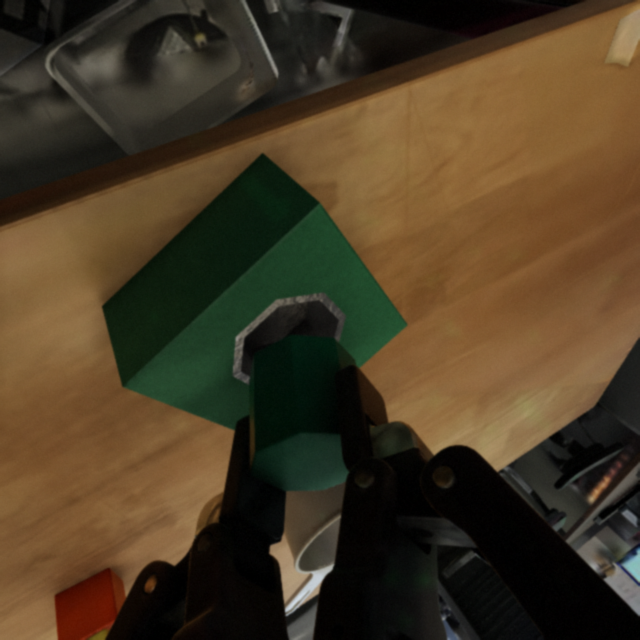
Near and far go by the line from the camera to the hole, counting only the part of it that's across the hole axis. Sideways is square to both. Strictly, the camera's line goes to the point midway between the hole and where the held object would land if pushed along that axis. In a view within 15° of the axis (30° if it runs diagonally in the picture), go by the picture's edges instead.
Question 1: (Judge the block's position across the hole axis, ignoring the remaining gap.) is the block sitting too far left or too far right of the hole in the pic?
too far left

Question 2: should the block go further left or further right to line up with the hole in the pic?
further right

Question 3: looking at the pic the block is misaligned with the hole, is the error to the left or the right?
to the left

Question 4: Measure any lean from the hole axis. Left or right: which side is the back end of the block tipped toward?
Left

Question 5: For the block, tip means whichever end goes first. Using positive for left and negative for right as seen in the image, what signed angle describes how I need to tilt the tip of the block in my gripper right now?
21°

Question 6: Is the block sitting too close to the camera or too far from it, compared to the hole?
Too far

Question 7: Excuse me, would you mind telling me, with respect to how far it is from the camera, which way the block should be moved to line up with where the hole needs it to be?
Nearer the camera

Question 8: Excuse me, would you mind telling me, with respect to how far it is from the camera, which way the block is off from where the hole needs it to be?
Too far from the camera
